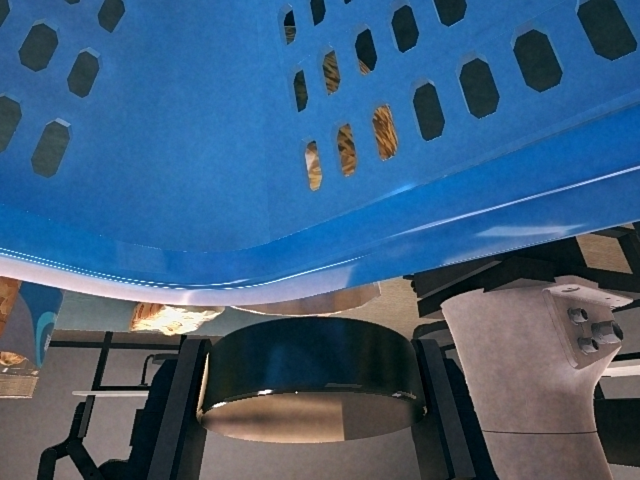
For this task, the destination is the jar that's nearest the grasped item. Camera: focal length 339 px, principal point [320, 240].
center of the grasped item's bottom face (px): [312, 361]
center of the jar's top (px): [298, 296]
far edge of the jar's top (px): [299, 316]
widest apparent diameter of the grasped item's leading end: 206 px
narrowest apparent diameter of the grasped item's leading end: 77 px
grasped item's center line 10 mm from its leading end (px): [312, 395]
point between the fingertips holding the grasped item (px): [311, 353]
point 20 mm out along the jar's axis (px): [297, 356]
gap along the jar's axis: 21.6 mm
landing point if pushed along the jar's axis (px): [311, 295]

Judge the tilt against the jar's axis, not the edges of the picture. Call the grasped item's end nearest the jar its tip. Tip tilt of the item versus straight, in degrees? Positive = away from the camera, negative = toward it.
+14°

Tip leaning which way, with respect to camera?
Away from the camera.

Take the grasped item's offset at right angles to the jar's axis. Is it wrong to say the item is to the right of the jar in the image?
No

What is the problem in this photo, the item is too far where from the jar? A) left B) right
B
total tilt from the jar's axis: 14 degrees
